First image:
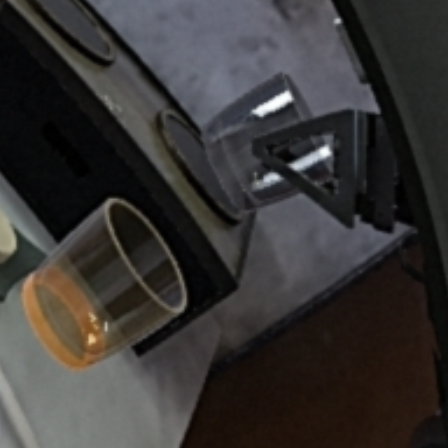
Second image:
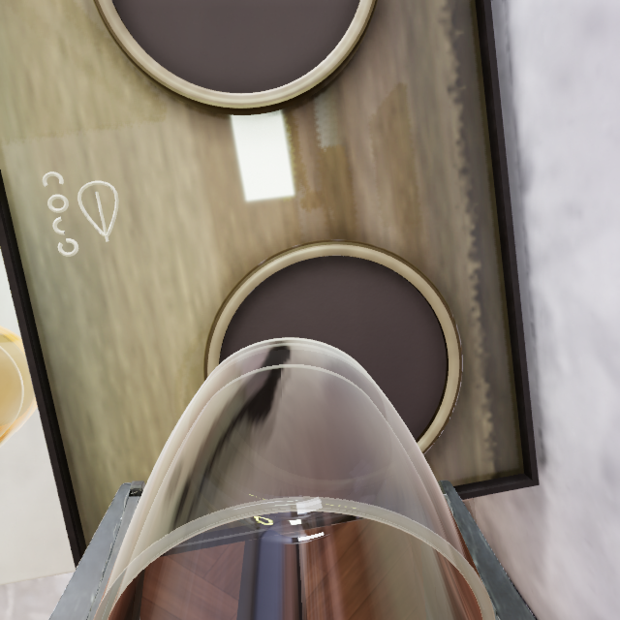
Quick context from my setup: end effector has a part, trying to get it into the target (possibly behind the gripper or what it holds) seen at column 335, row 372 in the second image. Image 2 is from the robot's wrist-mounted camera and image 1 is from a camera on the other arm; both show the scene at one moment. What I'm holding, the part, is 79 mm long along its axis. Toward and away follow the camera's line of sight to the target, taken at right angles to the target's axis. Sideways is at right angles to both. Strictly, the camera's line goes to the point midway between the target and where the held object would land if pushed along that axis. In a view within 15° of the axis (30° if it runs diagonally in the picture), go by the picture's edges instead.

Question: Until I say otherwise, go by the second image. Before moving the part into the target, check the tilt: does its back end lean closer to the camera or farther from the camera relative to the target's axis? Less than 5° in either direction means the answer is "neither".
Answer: farther
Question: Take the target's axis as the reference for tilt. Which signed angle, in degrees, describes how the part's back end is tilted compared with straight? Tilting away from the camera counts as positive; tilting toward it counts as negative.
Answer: +10°
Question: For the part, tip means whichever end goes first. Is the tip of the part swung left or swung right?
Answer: It's swung right.
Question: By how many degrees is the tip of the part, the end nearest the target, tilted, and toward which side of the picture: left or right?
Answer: 2° to the right
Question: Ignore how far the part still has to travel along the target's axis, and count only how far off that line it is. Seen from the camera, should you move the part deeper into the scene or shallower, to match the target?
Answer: Shallower
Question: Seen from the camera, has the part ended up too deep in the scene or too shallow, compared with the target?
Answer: Too deep
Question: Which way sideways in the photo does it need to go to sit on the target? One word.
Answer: right
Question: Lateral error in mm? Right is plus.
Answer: -19.2 mm
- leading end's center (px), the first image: (224, 169)
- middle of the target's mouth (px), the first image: (204, 163)
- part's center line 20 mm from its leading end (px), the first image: (246, 158)
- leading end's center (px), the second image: (289, 423)
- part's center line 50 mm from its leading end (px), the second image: (292, 541)
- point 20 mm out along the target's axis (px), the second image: (343, 389)
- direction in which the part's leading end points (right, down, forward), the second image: [-0.06, -0.32, 0.95]
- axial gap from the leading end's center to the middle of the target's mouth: 14.5 mm
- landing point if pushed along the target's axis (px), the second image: (288, 408)
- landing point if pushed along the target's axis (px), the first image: (210, 181)
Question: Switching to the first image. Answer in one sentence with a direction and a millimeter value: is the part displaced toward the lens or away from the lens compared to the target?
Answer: It is displaced 17.5 mm toward the lens.
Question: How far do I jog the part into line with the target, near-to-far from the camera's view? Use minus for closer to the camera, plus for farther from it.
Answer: +17.5 mm
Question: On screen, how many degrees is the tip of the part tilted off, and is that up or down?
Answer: 10°, up
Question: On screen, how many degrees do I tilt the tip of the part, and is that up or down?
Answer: 10°, down
